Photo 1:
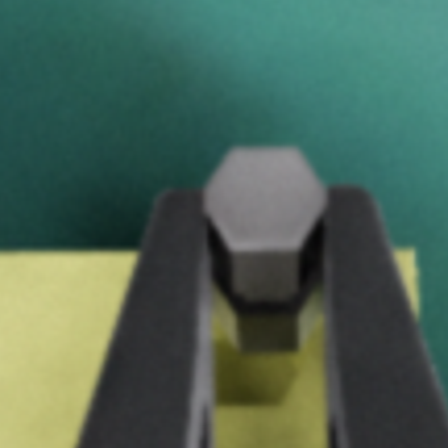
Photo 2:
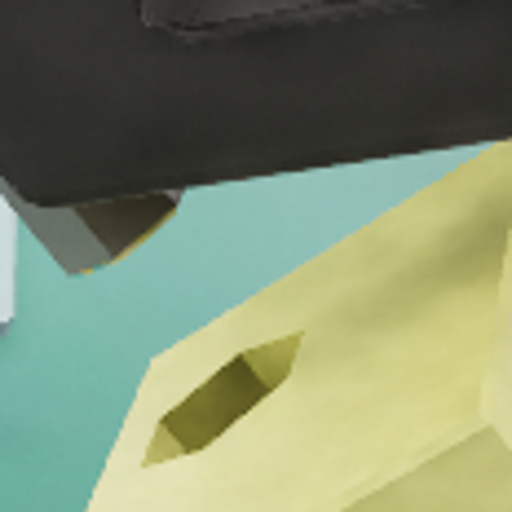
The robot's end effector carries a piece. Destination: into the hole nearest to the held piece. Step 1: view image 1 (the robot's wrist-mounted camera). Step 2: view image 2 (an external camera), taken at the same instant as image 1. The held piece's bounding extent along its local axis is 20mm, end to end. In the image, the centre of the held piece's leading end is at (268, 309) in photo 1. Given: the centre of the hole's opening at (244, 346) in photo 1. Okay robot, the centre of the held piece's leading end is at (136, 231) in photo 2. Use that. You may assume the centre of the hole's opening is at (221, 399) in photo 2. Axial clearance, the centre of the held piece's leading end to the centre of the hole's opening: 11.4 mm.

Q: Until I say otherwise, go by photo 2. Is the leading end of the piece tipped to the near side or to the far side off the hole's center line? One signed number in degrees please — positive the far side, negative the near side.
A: 0
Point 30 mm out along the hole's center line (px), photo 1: (237, 186)
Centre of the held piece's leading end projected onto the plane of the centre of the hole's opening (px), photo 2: (247, 370)

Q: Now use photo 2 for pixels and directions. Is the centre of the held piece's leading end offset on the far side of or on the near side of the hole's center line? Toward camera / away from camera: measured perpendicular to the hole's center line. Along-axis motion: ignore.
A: Far side

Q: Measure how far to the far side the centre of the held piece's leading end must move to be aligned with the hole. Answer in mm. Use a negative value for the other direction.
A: -1.4
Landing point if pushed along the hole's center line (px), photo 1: (268, 362)
